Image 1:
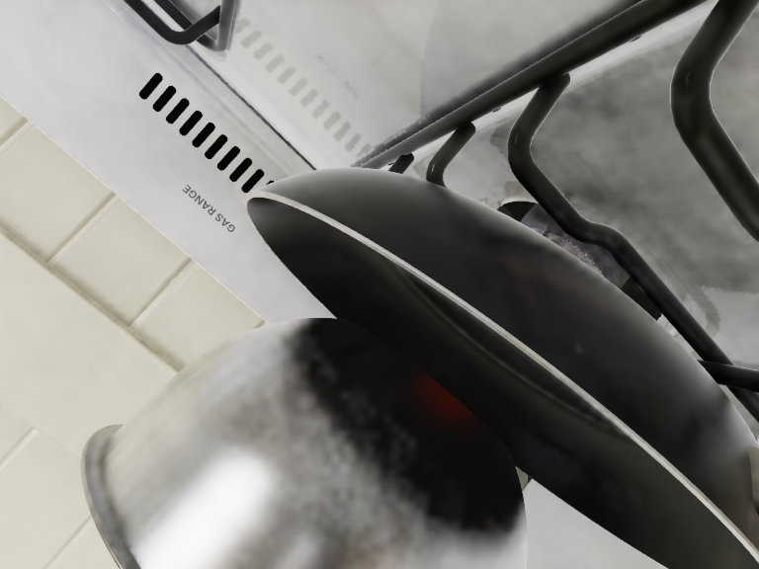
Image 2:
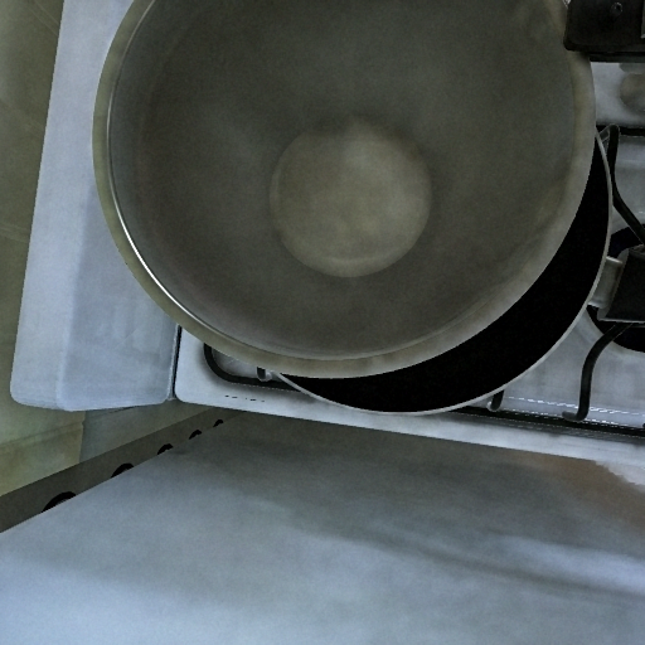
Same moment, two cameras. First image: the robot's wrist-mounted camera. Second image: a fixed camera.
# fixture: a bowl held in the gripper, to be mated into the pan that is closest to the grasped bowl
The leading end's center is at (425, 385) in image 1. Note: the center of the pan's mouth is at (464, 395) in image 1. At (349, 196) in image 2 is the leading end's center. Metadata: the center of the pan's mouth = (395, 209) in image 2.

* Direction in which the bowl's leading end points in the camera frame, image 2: [0.13, 0.03, 0.99]
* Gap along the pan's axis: 0.53 cm
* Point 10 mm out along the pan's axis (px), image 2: (396, 205)
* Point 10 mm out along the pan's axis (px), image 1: (451, 412)
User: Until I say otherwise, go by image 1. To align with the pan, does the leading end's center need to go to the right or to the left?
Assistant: Right
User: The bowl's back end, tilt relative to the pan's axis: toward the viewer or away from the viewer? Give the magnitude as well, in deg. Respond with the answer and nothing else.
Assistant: Away, 1°
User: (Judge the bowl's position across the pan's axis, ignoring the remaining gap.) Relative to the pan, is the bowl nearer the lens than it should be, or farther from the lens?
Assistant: Farther
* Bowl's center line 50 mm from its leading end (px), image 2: (342, 172)
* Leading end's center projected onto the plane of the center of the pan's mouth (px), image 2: (349, 198)
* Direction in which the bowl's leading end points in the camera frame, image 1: [0.63, -0.75, 0.17]
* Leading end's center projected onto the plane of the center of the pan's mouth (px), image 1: (431, 377)
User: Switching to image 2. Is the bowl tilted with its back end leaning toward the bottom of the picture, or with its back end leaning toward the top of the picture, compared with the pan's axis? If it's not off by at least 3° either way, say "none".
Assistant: none
